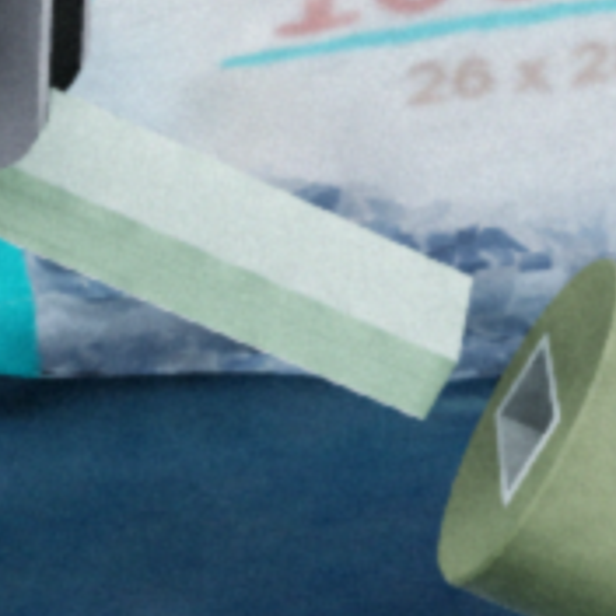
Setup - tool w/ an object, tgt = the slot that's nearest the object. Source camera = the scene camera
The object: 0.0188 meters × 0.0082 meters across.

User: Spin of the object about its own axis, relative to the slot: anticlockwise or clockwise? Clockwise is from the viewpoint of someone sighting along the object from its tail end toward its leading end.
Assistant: Clockwise
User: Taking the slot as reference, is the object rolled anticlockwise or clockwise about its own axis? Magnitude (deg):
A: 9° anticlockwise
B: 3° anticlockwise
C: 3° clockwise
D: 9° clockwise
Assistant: D
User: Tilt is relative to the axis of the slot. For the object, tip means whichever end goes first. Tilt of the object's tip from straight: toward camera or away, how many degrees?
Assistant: Toward, 3°
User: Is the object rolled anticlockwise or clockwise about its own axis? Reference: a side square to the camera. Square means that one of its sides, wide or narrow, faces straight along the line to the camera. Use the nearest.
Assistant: Clockwise
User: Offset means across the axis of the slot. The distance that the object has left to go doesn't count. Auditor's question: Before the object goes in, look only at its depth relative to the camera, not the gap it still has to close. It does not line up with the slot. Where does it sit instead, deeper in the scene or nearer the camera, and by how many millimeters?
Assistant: Deeper in the scene, 3.8 mm
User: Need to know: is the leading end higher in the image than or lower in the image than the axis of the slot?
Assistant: Higher
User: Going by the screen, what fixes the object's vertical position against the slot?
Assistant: Bring it lower
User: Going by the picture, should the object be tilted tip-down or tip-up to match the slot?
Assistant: tip-down
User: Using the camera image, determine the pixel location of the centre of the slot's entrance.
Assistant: (526, 416)
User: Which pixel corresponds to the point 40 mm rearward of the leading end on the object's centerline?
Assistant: (89, 187)
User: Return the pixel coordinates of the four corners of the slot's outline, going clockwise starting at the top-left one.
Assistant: (543, 343), (554, 418), (507, 493), (499, 413)
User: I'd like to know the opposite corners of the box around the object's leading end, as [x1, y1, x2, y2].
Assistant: [423, 277, 472, 420]
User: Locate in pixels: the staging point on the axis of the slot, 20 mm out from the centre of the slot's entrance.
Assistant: (358, 336)
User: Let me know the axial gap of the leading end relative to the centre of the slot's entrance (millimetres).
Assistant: 10.3 mm
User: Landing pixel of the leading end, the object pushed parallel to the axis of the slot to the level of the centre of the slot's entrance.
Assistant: (531, 386)
